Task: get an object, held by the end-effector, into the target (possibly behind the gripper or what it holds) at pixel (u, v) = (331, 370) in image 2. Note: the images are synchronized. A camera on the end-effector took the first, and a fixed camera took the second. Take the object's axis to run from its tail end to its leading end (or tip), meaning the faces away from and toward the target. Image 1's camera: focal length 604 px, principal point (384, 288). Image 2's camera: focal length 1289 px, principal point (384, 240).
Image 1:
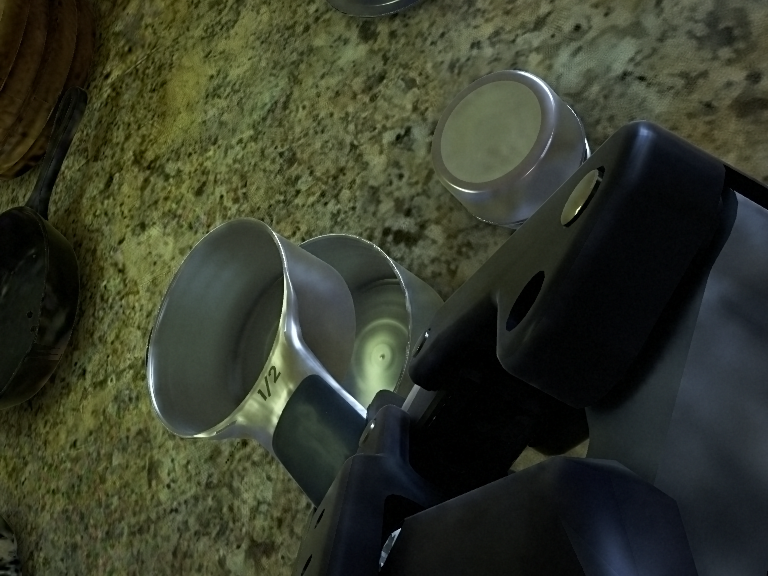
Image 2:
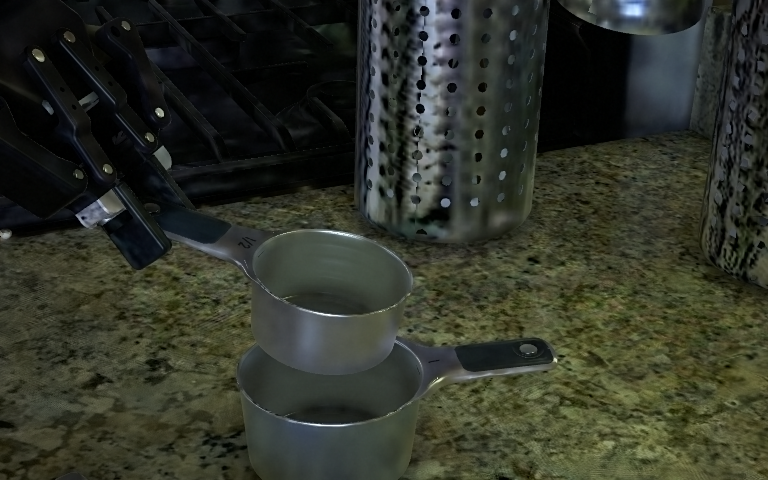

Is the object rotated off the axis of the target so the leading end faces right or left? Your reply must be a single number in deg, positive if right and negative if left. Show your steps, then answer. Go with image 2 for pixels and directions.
Leading end at (322, 334)
30 mm back along its center line: (331, 278)
If it were straight, that would be at (323, 276)
The difference has a component of 8.0 px right
At about 2.24 px/mm, that's 8.0 / 2.24 = 3.6 mm
Its tail end leans asin(3.6 / 30) = 7° that way, so its leading end points left
So: -7
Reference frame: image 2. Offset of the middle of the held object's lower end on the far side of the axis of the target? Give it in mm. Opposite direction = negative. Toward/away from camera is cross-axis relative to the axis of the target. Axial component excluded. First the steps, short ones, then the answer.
Image 2: leading end at (322, 334), target at (331, 370)
Image 1: leading end at (291, 347), target at (315, 339)
Let g be the gap along the axis, d the offset away from image 2's camera, and s the offset to the right in image 2
s ≈ -4.1 mm
In image 2 it looks 16.7 mm out along the axis: 0.85 g + 0.53 d = 16.7
In image 1 it looks 4.9 mm across the axis (down is positive): 1.0 d + 0.06 s = 4.9
Solving: g = 16.4 mm, d = 5.1 mm
So: 5.1
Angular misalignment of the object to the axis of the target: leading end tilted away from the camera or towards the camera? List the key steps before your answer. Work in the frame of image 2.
If it were straight, the object would be seen about 59° from end-on
It's seen about 56° from end-on
Its tail end leans 59 - 56 = 3° towards the camera, so its leading end points away from the camera
So: away
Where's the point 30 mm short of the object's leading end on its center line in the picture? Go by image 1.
(222, 326)
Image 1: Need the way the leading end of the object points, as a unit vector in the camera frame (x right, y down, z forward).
[0.64, 0.30, 0.70]
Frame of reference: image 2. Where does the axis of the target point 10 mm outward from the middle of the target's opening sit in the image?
(331, 352)
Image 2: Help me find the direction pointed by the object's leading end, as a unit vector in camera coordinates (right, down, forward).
[-0.15, 0.86, 0.49]
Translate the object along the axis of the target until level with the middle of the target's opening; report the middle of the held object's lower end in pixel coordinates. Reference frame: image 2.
(322, 364)
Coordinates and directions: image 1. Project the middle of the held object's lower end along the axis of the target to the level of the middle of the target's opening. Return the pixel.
(320, 354)
